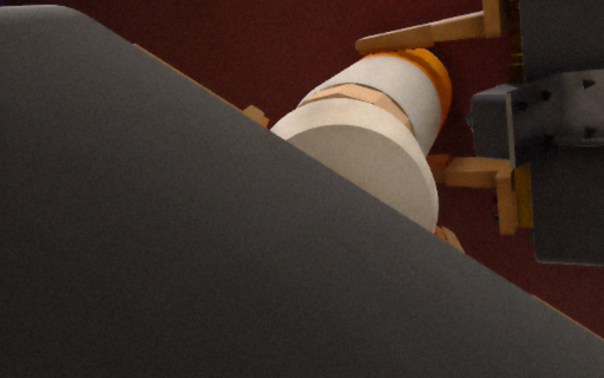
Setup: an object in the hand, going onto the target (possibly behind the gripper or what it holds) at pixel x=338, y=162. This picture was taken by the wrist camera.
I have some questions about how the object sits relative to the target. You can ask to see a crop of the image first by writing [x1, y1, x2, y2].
[180, 30, 500, 350]
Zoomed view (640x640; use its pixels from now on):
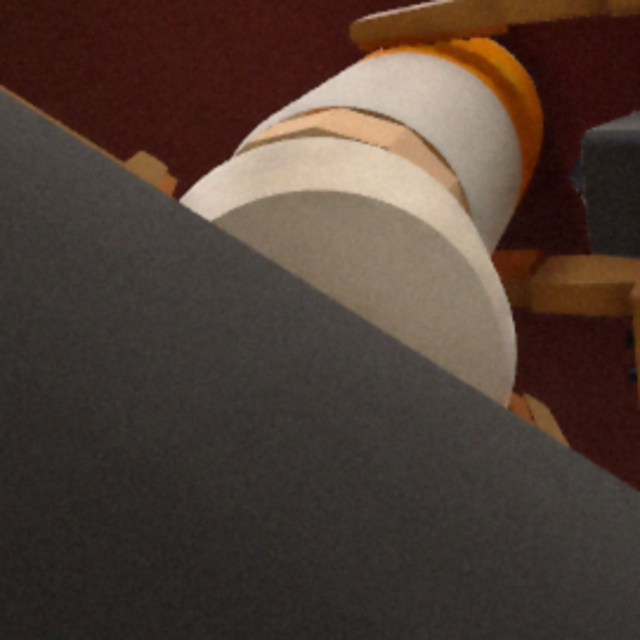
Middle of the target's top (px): (317, 265)
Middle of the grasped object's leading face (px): (316, 313)
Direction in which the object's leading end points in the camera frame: [0.06, -0.33, 0.94]
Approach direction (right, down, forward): [0.31, -0.33, 0.89]
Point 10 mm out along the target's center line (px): (301, 283)
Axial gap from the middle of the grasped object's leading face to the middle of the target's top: 33.6 mm
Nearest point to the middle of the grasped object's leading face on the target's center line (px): (257, 331)
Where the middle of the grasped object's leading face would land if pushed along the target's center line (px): (369, 248)
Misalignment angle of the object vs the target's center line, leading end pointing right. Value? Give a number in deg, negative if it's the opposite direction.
-15
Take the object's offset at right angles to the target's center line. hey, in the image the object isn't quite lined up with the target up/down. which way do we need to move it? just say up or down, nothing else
down
